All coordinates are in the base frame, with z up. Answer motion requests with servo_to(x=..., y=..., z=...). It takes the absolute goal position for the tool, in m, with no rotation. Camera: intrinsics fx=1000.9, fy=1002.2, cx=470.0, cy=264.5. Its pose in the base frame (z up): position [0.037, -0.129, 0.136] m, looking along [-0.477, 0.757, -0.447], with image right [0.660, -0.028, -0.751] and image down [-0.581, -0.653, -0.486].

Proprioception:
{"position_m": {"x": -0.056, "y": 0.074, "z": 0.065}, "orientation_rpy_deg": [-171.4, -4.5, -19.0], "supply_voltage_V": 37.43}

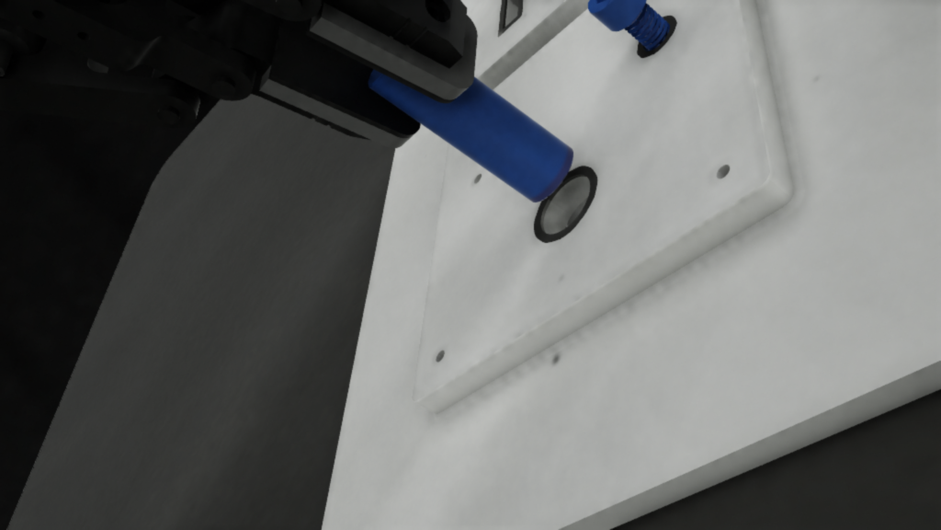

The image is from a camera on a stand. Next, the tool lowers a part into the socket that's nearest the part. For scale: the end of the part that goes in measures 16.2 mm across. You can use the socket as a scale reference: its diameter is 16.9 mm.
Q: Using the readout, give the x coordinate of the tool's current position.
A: -0.056 m
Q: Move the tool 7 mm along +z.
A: servo_to(x=-0.056, y=0.074, z=0.072)
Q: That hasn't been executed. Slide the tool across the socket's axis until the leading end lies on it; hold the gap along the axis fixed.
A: servo_to(x=-0.059, y=0.071, z=0.065)
